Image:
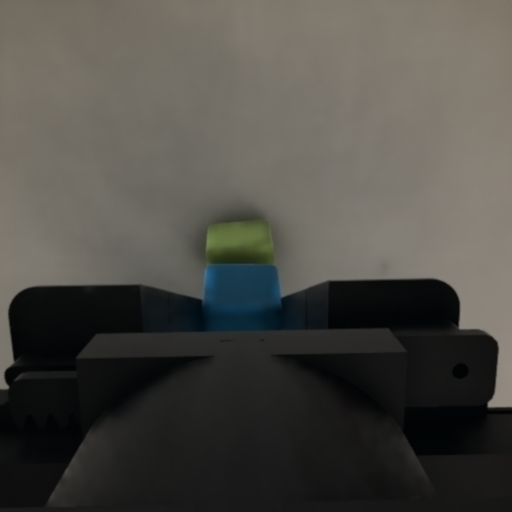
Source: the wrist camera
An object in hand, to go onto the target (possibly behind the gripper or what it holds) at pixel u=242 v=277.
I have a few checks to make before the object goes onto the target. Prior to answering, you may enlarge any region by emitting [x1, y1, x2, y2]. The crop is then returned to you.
[170, 170, 320, 320]
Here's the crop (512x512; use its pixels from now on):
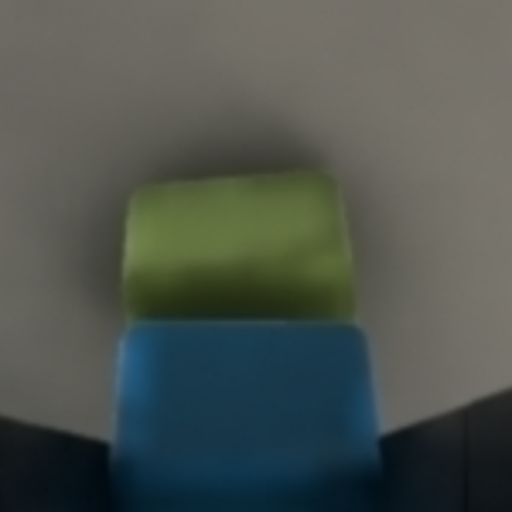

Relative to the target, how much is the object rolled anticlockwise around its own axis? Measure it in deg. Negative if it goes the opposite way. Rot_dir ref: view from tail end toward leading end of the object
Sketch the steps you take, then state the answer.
Across its leading end, its midline runs from (127,406) to (360,407)
Matched to the target, that would run from (128,415) to (360,397)
So it's rolled about 6° clockwise
Answer: -6

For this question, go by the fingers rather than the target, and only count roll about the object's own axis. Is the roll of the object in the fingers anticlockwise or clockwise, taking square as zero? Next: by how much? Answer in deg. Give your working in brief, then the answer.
Across its leading end, its midline runs from (127,406) to (360,407)
Square in the fingers, that would run from (127,410) to (360,403)
So it's rolled about 2° clockwise
Answer: Clockwise, 2°

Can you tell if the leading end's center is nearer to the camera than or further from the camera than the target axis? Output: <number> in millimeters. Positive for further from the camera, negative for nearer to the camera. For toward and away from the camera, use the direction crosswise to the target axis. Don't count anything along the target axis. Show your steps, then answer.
Leading end at (244,406), target at (246,367)
Gap along the axis ≈ 11.0 mm
Pushed straight on, it lands at (242,355)
Its miss has a component of 12.8 px nearer to the camera
Scale that way ≈ 7.32 px/mm
Offset = 12.8 / 7.32 = 1.7 mm
Answer: -1.7

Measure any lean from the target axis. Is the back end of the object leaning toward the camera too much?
No

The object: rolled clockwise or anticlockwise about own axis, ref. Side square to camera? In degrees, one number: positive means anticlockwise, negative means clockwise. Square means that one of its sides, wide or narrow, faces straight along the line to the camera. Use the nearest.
-1

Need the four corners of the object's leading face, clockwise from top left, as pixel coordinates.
(124,312), (366,313), (354,493), (130,493)

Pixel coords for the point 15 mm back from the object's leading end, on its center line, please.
(245,496)

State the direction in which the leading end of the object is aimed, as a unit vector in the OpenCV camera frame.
[-0.03, -0.56, 0.83]

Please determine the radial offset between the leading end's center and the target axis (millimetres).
1.8 mm

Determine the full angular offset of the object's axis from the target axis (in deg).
5°
